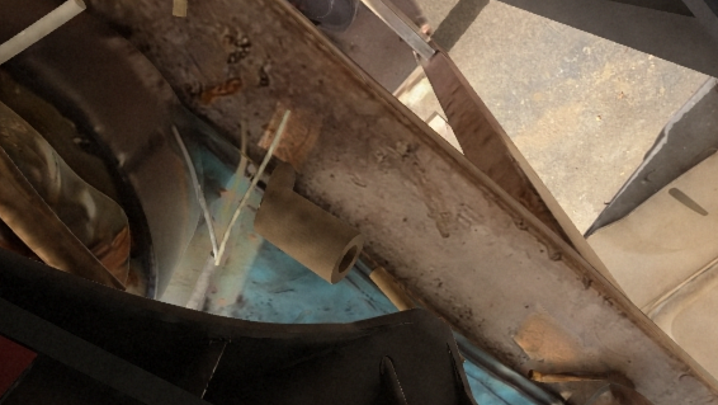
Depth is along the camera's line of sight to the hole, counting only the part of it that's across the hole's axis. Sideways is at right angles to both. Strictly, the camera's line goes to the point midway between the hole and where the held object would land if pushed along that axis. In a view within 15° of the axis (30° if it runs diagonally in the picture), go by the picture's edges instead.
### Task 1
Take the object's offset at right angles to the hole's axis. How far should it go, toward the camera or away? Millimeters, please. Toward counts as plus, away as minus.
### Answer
+8.3 mm
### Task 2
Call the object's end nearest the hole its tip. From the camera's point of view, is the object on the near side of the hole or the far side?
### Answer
The far side.
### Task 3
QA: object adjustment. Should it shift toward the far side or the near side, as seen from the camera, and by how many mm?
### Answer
Near side, 8.3 mm
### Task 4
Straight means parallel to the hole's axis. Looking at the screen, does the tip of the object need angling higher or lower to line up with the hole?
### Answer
Lower
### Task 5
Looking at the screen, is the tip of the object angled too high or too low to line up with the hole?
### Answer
Too high
